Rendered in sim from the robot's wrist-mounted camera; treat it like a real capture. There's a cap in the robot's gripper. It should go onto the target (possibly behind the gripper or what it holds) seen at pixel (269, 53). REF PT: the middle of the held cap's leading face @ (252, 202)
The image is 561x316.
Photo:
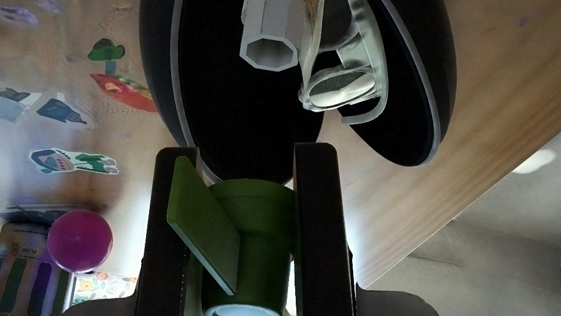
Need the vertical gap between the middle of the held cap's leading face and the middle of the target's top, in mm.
33 mm
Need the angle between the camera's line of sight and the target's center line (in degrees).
55°
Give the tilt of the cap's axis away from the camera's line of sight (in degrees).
63°
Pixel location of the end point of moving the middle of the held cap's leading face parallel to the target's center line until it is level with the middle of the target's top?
(272, 43)
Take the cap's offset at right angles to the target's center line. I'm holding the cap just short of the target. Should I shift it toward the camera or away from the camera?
I should shift it away from the camera.
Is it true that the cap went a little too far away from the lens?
No
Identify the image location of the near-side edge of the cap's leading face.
(255, 176)
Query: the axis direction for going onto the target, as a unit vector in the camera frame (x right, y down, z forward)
[0.09, -0.88, 0.47]
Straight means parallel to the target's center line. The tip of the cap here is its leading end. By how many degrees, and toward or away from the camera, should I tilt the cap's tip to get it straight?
4 degrees, toward the camera.
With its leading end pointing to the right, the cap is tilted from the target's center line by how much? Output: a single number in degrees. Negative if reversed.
-2
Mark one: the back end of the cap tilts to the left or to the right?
right
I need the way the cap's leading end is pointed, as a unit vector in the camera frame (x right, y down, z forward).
[0.05, -0.85, 0.53]
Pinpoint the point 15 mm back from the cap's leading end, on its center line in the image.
(244, 286)
